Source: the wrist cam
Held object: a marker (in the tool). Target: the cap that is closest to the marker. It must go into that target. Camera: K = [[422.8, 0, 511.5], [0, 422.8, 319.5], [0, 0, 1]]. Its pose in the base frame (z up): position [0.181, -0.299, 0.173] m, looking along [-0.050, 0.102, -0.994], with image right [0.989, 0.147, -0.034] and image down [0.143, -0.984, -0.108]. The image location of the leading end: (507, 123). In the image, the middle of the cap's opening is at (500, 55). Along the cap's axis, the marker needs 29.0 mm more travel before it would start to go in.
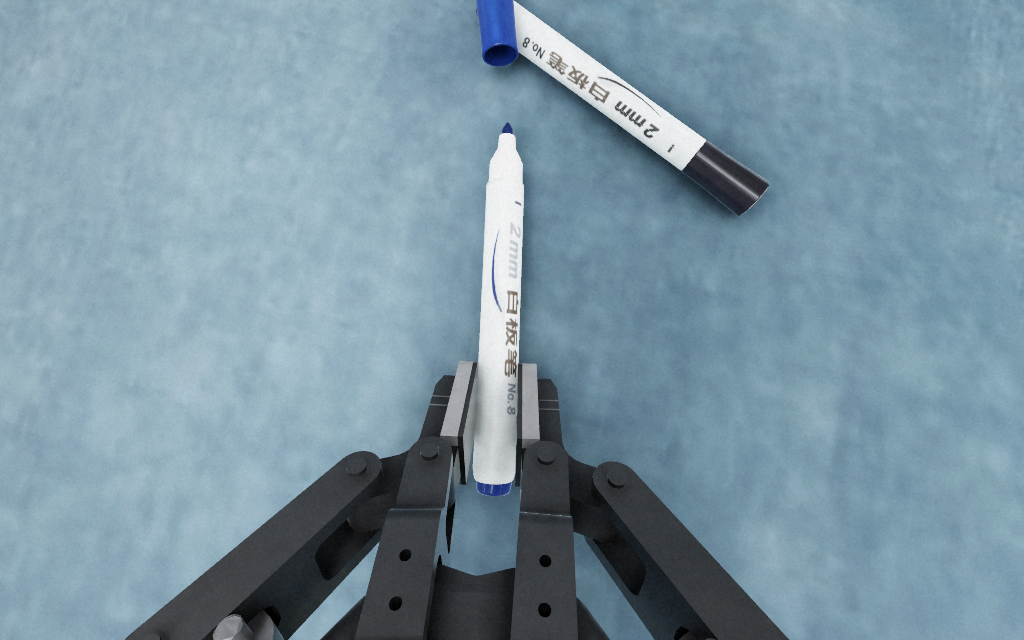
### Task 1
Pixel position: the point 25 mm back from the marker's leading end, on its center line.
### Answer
(505, 183)

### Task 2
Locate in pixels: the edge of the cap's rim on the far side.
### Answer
(501, 65)

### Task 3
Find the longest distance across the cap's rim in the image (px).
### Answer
32

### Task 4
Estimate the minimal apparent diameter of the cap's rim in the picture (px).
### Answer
20

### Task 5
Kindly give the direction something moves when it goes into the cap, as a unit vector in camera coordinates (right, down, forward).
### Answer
[-0.10, -0.99, 0.00]

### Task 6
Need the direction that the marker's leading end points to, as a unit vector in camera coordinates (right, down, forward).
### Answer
[0.03, -0.99, 0.13]

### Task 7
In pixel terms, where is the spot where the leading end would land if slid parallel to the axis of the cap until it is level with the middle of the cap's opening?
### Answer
(500, 50)

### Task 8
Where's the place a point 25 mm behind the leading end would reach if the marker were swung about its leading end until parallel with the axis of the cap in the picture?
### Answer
(514, 186)

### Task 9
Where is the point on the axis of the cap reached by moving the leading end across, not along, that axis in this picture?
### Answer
(507, 127)

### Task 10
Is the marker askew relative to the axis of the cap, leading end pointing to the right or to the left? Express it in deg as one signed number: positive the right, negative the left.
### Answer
8

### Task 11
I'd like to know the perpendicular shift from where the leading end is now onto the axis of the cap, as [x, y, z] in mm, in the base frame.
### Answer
[-0.2, 0.3, -3.1]

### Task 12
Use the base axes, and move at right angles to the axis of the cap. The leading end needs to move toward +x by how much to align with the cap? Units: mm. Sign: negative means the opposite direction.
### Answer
-0.2

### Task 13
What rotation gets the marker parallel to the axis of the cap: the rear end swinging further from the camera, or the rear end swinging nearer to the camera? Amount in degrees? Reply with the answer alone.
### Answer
8° further

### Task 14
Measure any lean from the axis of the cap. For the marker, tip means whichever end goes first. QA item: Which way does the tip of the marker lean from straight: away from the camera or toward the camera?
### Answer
The tip leans 8° away from the camera.

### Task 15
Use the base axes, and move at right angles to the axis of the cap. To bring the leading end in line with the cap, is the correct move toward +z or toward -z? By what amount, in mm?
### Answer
3.1 mm -z

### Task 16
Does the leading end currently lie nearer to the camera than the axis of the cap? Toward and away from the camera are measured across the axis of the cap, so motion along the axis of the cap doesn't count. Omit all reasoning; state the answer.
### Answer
yes

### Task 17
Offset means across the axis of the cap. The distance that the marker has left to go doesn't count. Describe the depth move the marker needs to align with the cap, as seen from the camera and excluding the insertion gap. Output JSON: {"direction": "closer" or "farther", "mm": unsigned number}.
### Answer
{"direction": "farther", "mm": 3.1}

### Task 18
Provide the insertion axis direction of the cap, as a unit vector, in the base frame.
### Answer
[-0.24, 0.96, 0.11]
